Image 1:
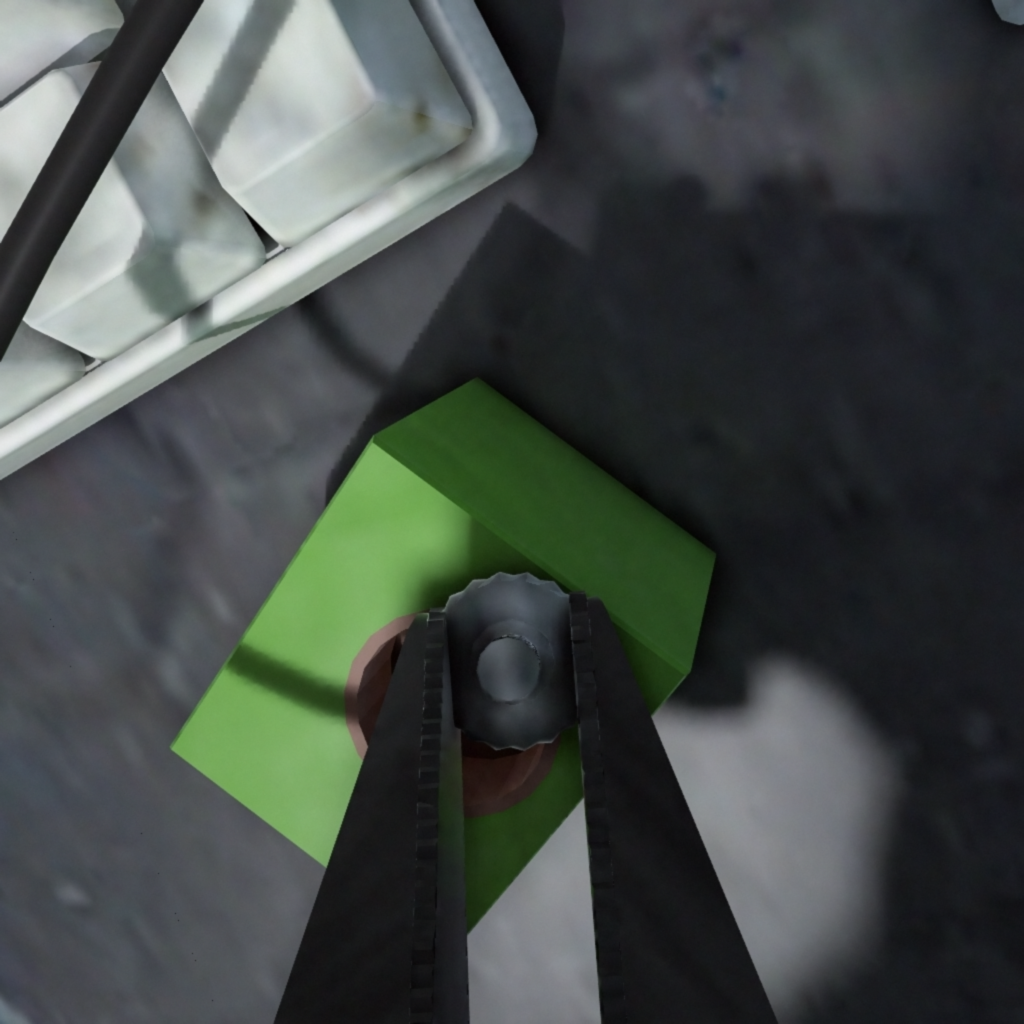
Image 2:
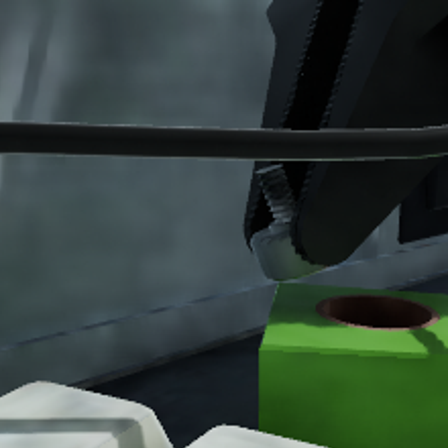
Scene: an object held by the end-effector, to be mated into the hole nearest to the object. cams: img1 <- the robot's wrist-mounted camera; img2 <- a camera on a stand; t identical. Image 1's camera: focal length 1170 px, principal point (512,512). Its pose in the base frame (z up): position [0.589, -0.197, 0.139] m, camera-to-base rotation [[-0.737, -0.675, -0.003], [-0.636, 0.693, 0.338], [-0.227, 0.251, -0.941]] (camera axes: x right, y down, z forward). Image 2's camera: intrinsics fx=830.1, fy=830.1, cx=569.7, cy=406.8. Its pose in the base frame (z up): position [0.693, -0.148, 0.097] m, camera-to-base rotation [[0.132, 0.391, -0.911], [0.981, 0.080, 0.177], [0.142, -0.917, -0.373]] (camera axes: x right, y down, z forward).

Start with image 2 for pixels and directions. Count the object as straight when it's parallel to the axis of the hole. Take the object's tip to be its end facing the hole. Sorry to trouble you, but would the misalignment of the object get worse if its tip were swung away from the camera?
Yes

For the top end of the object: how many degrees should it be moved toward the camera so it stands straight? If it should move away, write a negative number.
-1.9°

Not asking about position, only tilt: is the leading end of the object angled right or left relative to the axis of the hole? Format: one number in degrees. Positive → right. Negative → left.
21.8
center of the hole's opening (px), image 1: (450,715)
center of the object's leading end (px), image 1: (514,656)
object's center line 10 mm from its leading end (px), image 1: (509,666)
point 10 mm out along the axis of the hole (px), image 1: (407,779)
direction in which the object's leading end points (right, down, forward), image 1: [0.03, 0.07, 1.00]
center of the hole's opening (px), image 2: (378,311)
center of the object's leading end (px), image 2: (306,265)
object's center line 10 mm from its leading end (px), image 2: (277,190)
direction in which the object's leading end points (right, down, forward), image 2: [0.22, 0.85, 0.47]
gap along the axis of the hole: 5.3 mm
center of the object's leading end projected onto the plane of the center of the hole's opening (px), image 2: (306,304)
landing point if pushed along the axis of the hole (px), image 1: (531,628)
